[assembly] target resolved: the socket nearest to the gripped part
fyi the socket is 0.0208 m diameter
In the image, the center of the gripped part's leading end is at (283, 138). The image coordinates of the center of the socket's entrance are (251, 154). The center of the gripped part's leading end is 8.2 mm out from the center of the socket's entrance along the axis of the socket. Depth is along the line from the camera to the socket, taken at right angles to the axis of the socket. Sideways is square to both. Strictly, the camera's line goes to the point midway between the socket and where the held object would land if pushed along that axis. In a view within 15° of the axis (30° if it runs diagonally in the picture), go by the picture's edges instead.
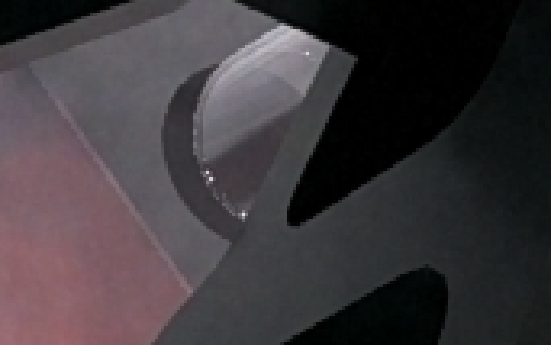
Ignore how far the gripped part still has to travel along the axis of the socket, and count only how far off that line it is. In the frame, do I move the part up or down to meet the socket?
up

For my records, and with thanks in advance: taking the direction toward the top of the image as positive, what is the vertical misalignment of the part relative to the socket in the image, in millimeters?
-1 mm

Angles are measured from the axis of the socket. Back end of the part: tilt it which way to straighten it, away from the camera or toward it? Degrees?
Away from the camera, 12°

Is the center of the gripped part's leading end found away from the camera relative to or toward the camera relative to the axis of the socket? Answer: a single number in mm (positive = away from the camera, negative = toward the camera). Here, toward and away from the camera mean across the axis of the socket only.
-2

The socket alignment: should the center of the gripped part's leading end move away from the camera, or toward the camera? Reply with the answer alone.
away

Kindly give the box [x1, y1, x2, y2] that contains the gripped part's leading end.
[192, 43, 372, 235]

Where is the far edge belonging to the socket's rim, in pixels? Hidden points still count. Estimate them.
(313, 107)

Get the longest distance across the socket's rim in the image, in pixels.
200

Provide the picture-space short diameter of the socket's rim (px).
160

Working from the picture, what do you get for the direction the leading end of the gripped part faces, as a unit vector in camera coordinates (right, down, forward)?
[-0.39, 0.28, 0.88]

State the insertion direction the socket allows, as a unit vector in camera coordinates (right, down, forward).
[-0.49, 0.44, 0.76]

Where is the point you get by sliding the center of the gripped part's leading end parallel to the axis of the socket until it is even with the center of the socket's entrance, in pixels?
(245, 167)

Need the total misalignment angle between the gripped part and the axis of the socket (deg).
13
